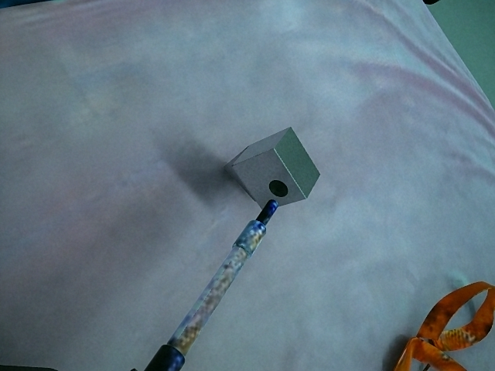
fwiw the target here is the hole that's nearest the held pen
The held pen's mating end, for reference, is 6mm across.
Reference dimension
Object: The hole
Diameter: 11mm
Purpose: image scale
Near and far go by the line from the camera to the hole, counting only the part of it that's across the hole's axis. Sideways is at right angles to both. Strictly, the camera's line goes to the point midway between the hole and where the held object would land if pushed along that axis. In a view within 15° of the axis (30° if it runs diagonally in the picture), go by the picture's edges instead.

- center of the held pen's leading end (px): (273, 203)
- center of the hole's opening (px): (278, 188)
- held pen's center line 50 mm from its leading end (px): (227, 272)
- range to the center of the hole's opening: 20.7 cm
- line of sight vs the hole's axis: 43°
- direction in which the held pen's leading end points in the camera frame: [0.45, -0.58, 0.68]
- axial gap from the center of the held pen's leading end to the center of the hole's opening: 8 mm
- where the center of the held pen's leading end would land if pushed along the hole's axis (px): (279, 194)

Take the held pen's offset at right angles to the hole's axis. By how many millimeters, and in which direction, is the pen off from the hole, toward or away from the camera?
3 mm away from the camera

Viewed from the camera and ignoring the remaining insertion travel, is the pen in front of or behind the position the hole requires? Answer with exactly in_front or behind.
behind

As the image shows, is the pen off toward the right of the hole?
Yes

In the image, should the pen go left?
Yes

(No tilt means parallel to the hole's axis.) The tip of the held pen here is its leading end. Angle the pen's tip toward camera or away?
away
